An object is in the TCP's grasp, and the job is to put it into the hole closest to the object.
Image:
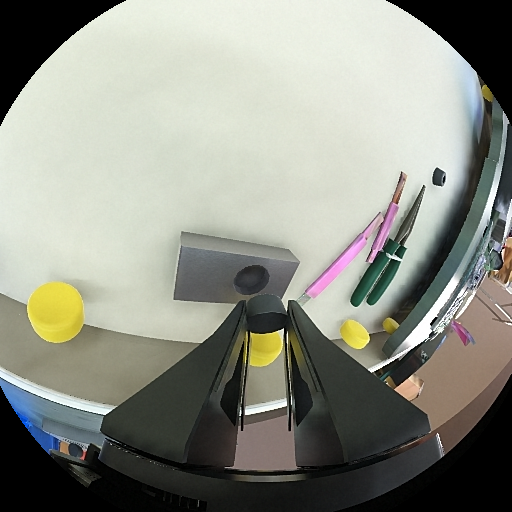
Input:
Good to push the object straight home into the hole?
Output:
Not yet. Tilt the object's rear end 16.1° right and 6.2° to the near side, pivoting on its leading end. Then push it straight in.

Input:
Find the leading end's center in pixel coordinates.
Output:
(263, 303)

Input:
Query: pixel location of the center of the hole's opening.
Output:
(251, 280)

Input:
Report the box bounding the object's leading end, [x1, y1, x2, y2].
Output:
[245, 292, 282, 312]

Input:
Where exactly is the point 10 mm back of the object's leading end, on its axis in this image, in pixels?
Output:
(265, 320)

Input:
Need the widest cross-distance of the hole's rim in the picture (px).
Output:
38

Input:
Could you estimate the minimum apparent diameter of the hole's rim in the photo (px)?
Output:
28

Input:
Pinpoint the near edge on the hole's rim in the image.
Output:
(245, 267)

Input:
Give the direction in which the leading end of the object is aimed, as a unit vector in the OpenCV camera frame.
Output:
[-0.09, -0.69, 0.72]

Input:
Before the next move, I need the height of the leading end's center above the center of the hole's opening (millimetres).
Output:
19

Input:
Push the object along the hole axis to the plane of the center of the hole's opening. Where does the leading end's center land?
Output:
(251, 280)
